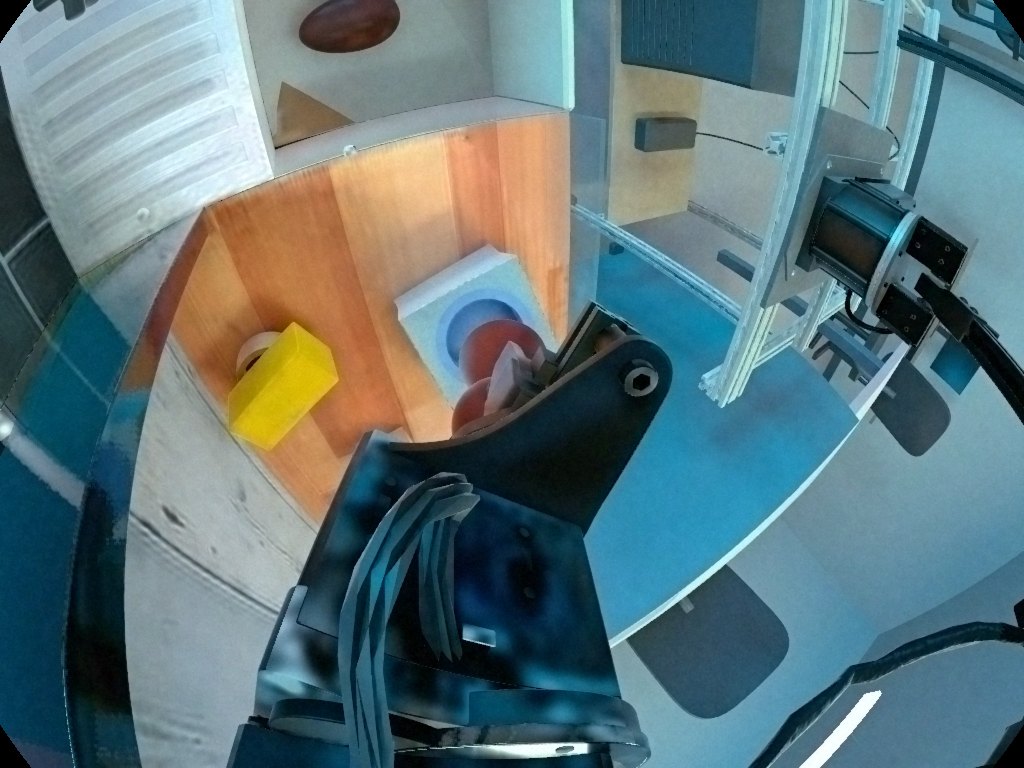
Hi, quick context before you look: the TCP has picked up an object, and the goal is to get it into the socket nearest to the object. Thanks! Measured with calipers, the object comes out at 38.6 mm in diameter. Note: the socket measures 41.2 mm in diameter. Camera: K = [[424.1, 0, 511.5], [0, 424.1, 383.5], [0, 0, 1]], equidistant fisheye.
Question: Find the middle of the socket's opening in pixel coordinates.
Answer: x=486, y=339
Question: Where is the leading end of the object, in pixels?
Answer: x=503, y=361
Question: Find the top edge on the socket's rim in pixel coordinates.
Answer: x=485, y=298
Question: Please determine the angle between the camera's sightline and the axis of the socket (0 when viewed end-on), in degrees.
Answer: 18.1°
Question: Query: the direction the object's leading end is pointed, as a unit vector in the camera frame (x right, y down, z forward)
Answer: [0.00, -0.40, 0.91]
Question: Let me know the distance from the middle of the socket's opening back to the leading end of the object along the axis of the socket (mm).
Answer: 34.7 mm
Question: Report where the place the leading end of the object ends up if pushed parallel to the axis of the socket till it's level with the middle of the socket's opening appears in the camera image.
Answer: x=486, y=342
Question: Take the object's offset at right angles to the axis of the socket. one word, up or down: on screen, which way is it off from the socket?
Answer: down
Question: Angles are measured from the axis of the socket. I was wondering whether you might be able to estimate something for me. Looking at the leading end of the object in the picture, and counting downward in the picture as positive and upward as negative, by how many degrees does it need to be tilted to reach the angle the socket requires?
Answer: +3.8°
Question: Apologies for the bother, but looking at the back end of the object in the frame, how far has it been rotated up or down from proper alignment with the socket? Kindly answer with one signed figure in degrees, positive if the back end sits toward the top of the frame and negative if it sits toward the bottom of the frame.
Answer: -3.8°
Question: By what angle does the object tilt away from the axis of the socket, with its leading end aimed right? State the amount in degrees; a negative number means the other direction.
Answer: +15.0
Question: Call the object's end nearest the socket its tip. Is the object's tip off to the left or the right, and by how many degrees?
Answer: The right, 15.0°
